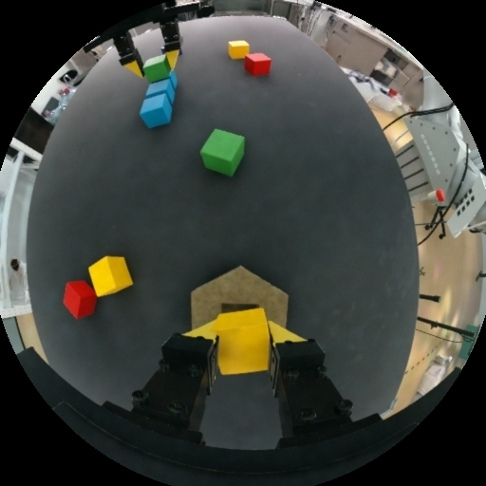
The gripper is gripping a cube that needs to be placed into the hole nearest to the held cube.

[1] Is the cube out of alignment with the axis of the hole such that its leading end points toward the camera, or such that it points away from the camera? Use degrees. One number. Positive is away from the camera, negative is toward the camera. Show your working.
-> If it were straight, the cube would be seen about 24° from end-on
It's seen about 23° from end-on
Its back end leans 24 - 23 = 1° toward the camera, so its leading end points away from the camera
Answer: 1
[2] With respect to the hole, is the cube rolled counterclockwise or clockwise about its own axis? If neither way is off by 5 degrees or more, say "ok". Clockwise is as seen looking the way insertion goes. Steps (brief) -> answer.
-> Across its leading end, its midline runs from x=223, y=333 to x=266, y=327
Matched to the hole, that would run from x=222, y=329 to x=266, y=331
So it's rolled about 12° counterclockwise
Answer: Counterclockwise
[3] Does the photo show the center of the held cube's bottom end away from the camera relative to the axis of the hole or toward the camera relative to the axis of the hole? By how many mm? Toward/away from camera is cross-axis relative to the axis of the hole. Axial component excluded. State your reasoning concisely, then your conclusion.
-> Leading end at x=244, y=330, hole at x=238, y=322
Gap along the axis ≈ 18.7 mm
Pushed straight in, it lands at x=243, y=321
Its miss has a component of 0.4 px toward the camera
Scale that way ≈ 1.15 px/mm
Offset = 0.4 / 1.15 = 0.3 mm
Answer: Toward, 0.3 mm
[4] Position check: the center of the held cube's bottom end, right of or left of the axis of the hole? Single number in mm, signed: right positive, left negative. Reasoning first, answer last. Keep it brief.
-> Leading end at x=244, y=330, hole at x=238, y=322
Gap along the axis ≈ 18.7 mm
Pushed straight in, it lands at x=243, y=321
Its miss has a component of 4.9 px right
Scale that way ≈ 1.28 px/mm
Offset = 4.9 / 1.28 = 3.8 mm
Answer: 3.8
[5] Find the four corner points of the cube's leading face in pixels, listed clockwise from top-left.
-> x=218, y=313, x=263, y=307, x=269, y=345, x=227, y=351
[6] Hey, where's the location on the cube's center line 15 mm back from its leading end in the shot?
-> x=243, y=340
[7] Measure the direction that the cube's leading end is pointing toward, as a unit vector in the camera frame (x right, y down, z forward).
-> [0.04, 0.10, 0.99]
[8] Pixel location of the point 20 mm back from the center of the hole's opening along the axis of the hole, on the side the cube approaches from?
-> x=239, y=332
